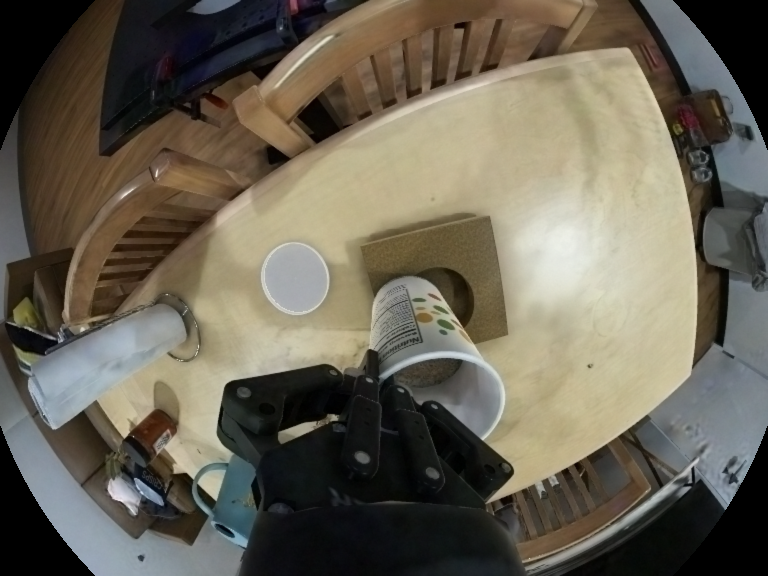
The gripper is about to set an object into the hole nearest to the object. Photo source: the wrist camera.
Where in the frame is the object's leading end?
(408, 311)
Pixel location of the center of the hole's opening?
(437, 305)
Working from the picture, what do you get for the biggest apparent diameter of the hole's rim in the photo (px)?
75
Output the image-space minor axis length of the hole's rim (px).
72
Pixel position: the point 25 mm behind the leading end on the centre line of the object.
(410, 320)
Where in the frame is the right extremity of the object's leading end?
(444, 301)
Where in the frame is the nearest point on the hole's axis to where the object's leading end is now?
(438, 307)
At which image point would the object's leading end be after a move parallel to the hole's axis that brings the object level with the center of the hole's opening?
(408, 309)
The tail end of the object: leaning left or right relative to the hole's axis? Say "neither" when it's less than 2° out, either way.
Right
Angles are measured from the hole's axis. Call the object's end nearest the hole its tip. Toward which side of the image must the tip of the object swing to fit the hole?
Right
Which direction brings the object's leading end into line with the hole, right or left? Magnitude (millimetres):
34.2 mm right
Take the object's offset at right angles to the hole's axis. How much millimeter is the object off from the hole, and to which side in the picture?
34.2 mm to the left
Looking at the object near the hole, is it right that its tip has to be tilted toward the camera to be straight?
No
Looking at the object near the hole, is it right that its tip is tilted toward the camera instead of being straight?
Yes
